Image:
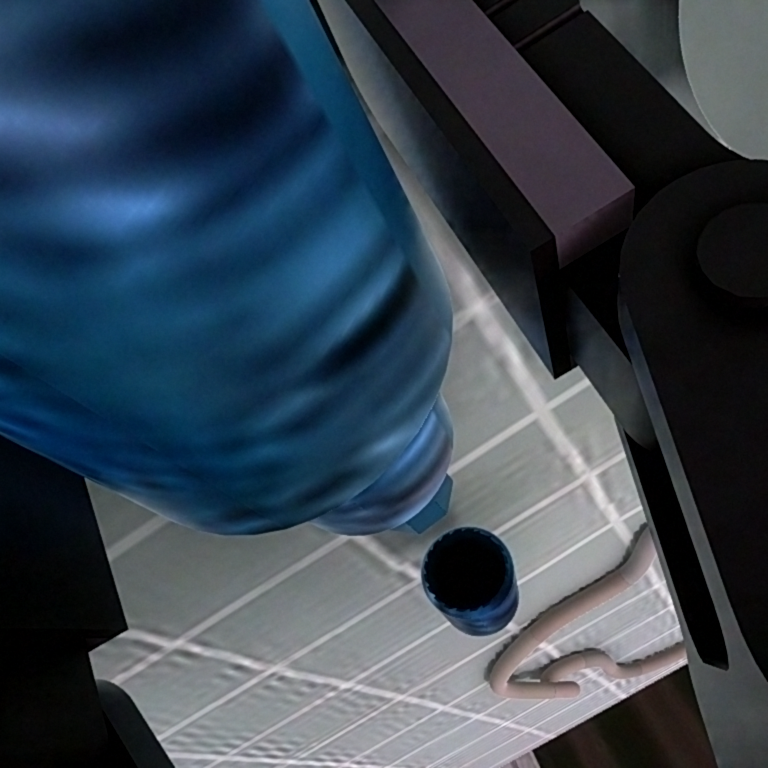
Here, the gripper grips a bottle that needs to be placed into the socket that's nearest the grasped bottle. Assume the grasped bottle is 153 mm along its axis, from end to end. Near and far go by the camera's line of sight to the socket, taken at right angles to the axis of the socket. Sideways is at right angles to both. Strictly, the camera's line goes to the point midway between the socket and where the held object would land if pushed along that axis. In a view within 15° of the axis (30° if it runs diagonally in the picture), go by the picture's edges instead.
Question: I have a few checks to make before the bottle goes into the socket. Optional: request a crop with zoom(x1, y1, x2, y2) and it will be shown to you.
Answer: zoom(170, 270, 640, 740)
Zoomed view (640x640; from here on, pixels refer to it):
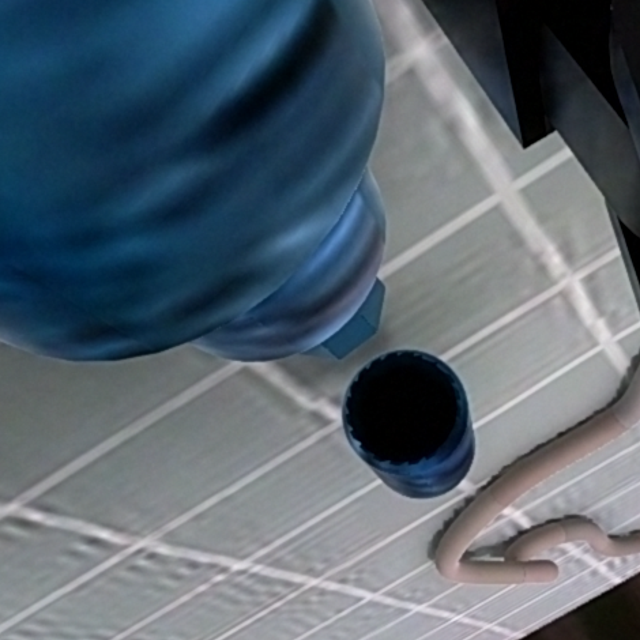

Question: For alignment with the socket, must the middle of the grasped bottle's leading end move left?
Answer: no

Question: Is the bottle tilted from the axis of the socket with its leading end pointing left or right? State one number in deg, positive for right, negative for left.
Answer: 7

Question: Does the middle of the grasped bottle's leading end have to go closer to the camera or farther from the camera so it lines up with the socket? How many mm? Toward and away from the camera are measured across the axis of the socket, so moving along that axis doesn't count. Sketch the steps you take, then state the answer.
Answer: Leading end at [329, 303], socket at [402, 407]
Gap along the axis ≈ 30.8 mm
Pushed straight in, it lands at [377, 389]
Its miss has a component of 27.0 px farther from the camera
Scale that way ≈ 6.43 px/mm
Offset = 27.0 / 6.43 = 4.2 mm
So: closer, 4.2 mm

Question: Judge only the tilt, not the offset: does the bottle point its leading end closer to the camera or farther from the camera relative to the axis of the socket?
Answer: farther

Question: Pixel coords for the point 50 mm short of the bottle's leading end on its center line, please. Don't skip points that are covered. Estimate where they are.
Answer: [145, 115]

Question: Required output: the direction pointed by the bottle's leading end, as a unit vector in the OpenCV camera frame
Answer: [0.33, 0.44, 0.84]

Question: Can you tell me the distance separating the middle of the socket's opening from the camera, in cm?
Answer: 14.8 cm

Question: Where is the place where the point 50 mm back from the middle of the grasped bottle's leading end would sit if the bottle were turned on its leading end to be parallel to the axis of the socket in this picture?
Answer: [190, 51]
